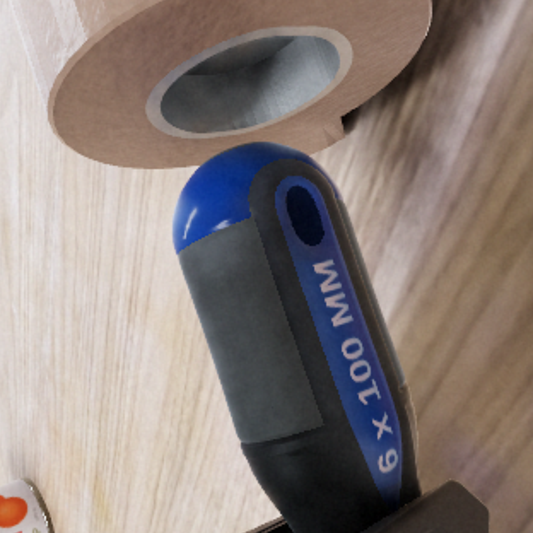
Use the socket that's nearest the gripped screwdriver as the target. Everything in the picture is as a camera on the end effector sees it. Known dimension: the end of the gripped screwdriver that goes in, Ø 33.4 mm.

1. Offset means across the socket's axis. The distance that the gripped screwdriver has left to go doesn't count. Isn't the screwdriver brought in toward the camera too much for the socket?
No

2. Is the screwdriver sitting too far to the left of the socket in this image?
Yes

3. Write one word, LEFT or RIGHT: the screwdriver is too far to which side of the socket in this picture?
LEFT

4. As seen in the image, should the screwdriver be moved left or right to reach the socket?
Right

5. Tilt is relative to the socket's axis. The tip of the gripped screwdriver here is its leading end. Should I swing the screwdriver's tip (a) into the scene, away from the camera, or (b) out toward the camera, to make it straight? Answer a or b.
a
